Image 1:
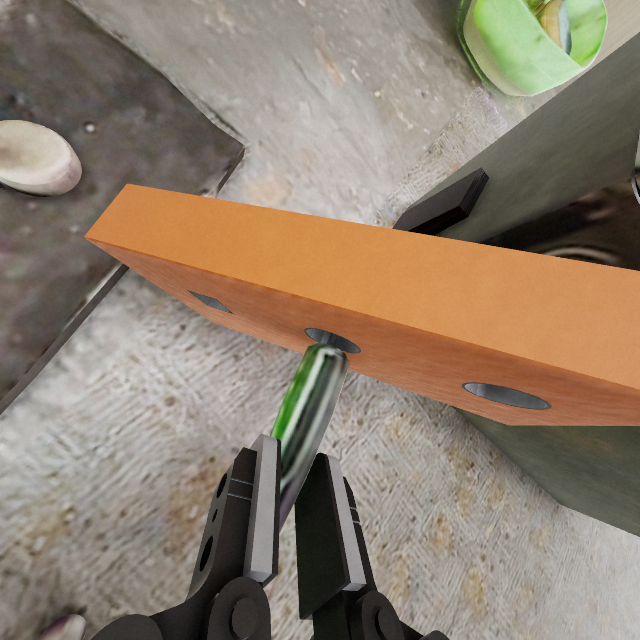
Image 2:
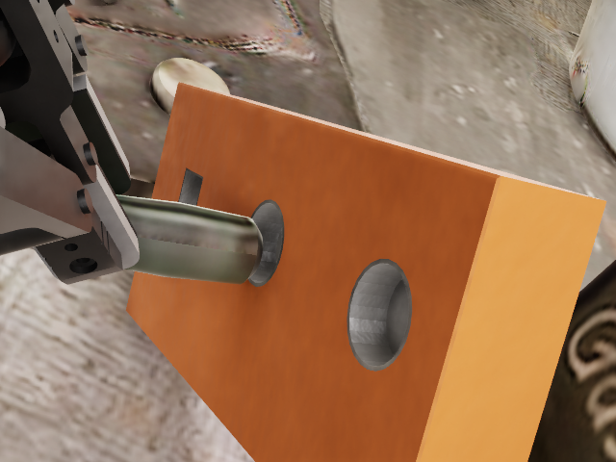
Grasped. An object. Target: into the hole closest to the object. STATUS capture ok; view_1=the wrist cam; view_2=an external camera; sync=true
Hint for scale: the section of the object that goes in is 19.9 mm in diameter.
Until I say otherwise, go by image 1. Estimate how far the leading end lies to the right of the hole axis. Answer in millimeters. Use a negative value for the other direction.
1
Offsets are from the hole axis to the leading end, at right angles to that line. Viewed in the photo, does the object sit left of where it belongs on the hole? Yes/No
No
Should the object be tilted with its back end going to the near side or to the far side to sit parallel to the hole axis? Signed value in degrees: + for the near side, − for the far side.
1
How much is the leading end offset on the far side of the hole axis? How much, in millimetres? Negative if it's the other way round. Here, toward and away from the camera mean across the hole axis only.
3
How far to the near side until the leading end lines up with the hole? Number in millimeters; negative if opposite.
3
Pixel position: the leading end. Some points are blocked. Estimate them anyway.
[331, 349]
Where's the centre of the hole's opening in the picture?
[332, 341]
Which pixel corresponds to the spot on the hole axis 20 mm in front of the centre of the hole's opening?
[314, 386]
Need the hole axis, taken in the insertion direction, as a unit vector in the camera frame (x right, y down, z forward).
[0.36, -0.88, 0.30]
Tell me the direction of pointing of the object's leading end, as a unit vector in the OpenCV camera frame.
[0.38, -0.88, 0.29]
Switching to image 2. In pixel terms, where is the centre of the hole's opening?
[262, 242]
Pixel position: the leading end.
[252, 252]
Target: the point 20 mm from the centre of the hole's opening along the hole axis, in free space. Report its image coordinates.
[199, 232]
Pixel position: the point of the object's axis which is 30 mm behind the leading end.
[153, 237]
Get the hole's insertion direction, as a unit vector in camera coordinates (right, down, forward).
[0.86, 0.15, 0.49]
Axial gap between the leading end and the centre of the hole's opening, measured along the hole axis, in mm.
3 mm
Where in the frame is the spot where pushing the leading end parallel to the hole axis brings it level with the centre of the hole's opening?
[260, 253]
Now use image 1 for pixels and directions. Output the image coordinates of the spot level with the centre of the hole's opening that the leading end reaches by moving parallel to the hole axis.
[333, 343]
